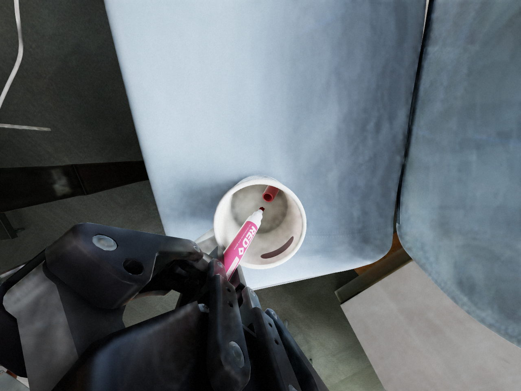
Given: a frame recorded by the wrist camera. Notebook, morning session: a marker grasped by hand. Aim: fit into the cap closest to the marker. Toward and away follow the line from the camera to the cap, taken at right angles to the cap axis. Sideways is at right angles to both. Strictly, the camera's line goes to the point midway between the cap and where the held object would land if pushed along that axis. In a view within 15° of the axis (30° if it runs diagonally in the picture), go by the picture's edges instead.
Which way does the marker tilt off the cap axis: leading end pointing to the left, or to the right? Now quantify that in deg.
1° right
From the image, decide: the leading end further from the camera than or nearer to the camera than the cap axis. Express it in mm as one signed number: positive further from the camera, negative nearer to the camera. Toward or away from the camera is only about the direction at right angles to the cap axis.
-2
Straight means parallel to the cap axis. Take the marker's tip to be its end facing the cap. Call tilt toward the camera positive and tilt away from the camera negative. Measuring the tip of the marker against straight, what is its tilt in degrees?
+2°
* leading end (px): x=263, y=208
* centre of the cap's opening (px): x=267, y=197
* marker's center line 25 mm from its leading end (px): x=254, y=221
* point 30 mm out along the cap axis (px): x=259, y=210
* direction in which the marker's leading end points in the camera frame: [0.39, -0.54, 0.75]
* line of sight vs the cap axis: 39°
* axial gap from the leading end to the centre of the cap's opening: 26 mm
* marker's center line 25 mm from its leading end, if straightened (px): x=255, y=221
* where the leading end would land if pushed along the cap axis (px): x=269, y=197
